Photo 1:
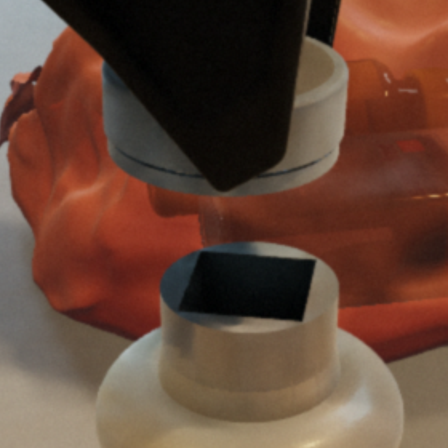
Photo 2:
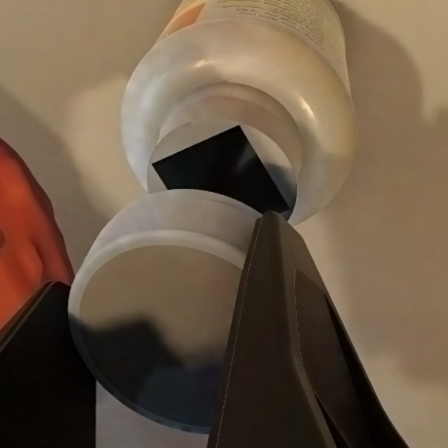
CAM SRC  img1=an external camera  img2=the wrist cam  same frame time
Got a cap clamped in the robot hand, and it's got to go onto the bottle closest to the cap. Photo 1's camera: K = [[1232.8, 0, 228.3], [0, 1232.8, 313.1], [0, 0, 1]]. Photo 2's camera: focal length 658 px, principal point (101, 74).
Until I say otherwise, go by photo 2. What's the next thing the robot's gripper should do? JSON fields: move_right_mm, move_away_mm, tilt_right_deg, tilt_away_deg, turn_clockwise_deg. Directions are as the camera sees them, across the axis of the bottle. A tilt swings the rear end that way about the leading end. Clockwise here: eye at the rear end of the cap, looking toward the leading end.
{"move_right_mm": -0.5, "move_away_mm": -6.2, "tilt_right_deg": 1, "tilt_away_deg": 1, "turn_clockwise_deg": 0}
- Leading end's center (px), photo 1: (223, 145)
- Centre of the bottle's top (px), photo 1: (249, 284)
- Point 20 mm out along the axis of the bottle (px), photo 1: (249, 179)
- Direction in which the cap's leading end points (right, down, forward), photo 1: [-0.02, 0.85, 0.53]
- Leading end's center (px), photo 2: (197, 284)
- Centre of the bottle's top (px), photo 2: (219, 186)
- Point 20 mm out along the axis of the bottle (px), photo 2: (205, 242)
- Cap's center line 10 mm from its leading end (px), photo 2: (187, 321)
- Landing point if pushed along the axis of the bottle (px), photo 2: (215, 211)
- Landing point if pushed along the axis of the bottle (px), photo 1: (224, 271)
